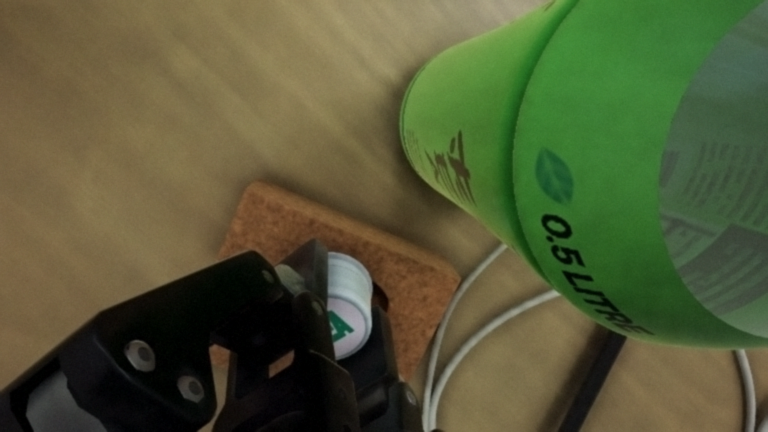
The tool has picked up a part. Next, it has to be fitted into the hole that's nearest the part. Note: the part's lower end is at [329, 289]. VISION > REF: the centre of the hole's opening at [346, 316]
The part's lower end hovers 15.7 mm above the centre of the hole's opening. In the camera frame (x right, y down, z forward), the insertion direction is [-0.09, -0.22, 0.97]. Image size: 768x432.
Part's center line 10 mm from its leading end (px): [329, 304]
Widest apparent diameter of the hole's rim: 91 px
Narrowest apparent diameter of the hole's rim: 84 px
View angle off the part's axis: 34°
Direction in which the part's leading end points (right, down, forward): [-0.08, -0.43, 0.90]
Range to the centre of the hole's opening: 21.2 cm
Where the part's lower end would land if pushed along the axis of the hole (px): [330, 275]
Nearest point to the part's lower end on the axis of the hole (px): [347, 333]
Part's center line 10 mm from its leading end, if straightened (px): [329, 299]

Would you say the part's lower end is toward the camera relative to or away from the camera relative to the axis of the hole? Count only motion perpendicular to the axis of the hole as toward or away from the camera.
Toward

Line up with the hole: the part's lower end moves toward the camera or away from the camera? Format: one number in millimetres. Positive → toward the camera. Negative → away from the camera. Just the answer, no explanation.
-18.4

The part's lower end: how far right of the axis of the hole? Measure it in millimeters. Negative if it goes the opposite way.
-6.8

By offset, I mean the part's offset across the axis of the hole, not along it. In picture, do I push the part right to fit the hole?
Yes

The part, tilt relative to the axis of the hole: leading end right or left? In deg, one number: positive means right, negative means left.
0

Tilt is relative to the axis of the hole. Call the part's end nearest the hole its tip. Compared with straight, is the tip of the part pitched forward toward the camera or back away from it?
The tip is pitched forward toward the camera.

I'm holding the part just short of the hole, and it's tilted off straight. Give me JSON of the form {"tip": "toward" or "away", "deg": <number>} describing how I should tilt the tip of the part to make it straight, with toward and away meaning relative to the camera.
{"tip": "away", "deg": 13}
